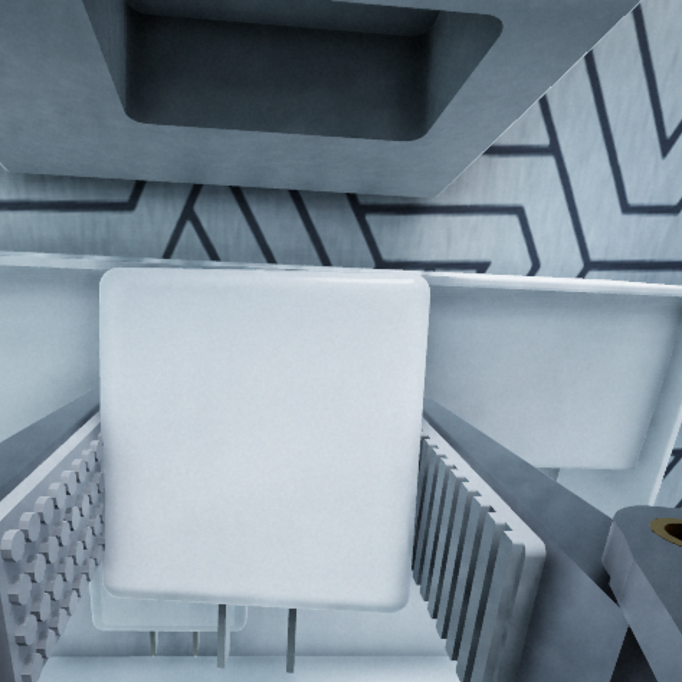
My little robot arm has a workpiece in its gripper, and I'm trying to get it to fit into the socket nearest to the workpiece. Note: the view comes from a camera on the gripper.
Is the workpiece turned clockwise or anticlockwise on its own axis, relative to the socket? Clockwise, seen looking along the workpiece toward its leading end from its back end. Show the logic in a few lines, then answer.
Across its leading end, its midline runs from [129, 282] to [412, 287]
Matched to the socket, that would run from [123, 278] to [406, 291]
So it's rolled about 8° anticlockwise
=> anticlockwise

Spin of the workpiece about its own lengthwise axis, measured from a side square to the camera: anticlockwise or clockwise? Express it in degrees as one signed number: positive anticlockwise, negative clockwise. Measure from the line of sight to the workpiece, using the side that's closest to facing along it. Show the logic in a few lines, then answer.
Across its leading end, its midline runs from [129, 282] to [412, 287]
Square to the camera, that would run from [125, 279] to [409, 289]
So it's rolled about 5° anticlockwise
=> +5

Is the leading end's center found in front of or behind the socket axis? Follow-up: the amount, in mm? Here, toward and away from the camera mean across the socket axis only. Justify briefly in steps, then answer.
Leading end at [268, 284], socket at [286, 79]
Gap along the axis ≈ 30.0 mm
Pushed straight in, it lands at [274, 94]
Its miss has a component of 15.9 px away from the viewer
Scale that way ≈ 3.58 px/mm
Offset = 15.9 / 3.58 = 4.4 mm
=> behind, 4.4 mm

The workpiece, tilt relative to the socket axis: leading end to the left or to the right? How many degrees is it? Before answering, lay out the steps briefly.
Leading end at [268, 284]
50 mm back along its center line: [259, 568]
If it were straight, that would be at [259, 569]
The difference has a component of 0.0 px to the right
At about 5.5 px/mm, that's 0.0 / 5.5 = 0.0 mm
Its back end leans asin(0.0 / 50) = 0° that way
=> 0°

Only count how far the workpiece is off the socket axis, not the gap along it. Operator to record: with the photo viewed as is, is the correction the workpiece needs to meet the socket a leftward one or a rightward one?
Rightward

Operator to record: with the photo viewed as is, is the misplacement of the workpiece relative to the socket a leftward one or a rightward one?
Leftward

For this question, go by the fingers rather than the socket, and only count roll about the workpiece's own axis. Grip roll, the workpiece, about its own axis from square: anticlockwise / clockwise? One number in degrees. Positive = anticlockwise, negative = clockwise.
+5

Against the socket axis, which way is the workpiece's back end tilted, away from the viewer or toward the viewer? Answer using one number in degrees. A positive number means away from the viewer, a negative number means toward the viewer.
+1

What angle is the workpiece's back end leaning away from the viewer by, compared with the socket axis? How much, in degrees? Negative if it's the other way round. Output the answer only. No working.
+1
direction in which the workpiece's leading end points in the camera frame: [0.03, -0.99, -0.13]
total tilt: 1°
